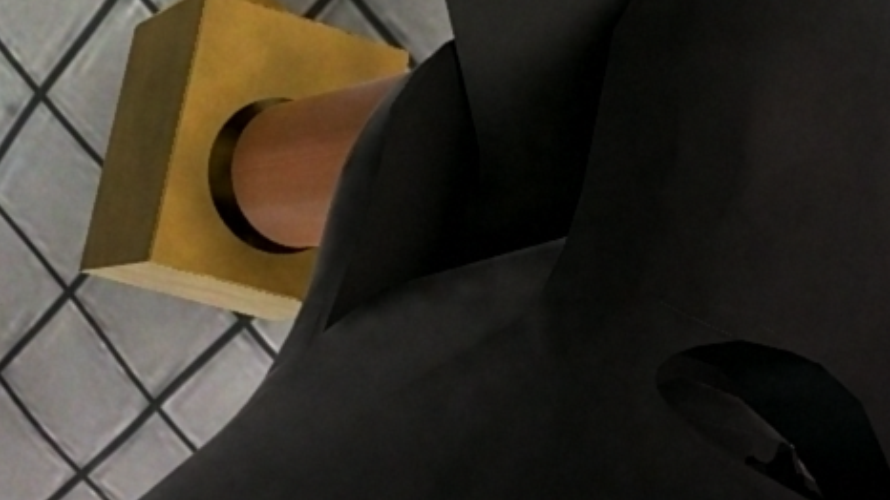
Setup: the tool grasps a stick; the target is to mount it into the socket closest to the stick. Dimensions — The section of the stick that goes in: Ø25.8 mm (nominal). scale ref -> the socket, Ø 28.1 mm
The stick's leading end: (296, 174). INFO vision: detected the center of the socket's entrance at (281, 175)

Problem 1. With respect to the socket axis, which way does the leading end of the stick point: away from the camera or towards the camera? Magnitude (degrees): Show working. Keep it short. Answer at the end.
Leading end at (296, 174)
10 mm back along its center line: (322, 170)
If it were straight, that would be at (320, 168)
The difference has a component of 2.2 px away from the camera
At about 5.25 px/mm, that's 2.2 / 5.25 = 0.4 mm
Its rear end leans asin(0.4 / 10) = 2° that way, so its leading end points towards the camera
Final answer: towards, 2 degrees

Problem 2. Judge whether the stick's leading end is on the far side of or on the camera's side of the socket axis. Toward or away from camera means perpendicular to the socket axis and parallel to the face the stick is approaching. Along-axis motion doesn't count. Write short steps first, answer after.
Leading end at (296, 174), socket at (281, 175)
Gap along the axis ≈ 3.2 mm
Pushed straight in, it lands at (289, 176)
Its miss has a component of 7.6 px away from the camera
Scale that way ≈ 5.09 px/mm
Offset = 7.6 / 5.09 = 1.5 mm
Final answer: far side

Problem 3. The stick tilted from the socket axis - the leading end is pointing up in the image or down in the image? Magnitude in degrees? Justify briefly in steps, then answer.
Leading end at (296, 174)
10 mm back along its center line: (322, 170)
If it were straight, that would be at (320, 168)
The difference has a component of 1.6 px down in the image
At about 5.83 px/mm, that's 1.6 / 5.83 = 0.3 mm
Its rear end leans asin(0.3 / 10) = 2° that way, so its leading end points up in the image
Final answer: up, 2 degrees
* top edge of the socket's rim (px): (263, 98)
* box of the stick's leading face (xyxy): [230, 102, 359, 247]
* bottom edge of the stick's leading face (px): (311, 245)
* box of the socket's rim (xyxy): [207, 97, 351, 254]
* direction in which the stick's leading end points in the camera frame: [-0.41, 0.11, 0.90]
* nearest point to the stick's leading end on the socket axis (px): (288, 173)
